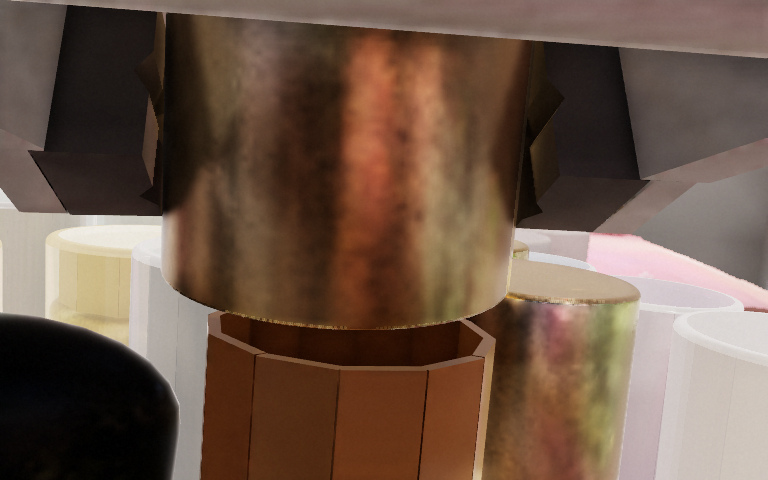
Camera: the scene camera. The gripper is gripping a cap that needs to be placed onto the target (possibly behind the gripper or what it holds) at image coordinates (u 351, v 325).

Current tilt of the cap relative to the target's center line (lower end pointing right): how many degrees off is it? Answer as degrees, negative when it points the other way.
0.5
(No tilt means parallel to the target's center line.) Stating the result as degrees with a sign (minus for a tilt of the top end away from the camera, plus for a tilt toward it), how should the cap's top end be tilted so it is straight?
-6.3°
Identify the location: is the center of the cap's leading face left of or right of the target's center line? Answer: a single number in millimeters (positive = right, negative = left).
-2.0
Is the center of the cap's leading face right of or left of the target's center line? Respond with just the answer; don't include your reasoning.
Left
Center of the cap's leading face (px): x=337, y=270
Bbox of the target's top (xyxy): [206, 295, 493, 369]
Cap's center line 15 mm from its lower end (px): x=345, y=142
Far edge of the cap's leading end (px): x=341, y=231
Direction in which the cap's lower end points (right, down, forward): [-0.07, 0.97, 0.24]
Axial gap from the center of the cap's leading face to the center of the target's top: 6.6 mm
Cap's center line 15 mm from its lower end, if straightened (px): x=346, y=142
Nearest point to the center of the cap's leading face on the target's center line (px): x=355, y=271
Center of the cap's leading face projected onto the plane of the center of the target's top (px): x=334, y=324
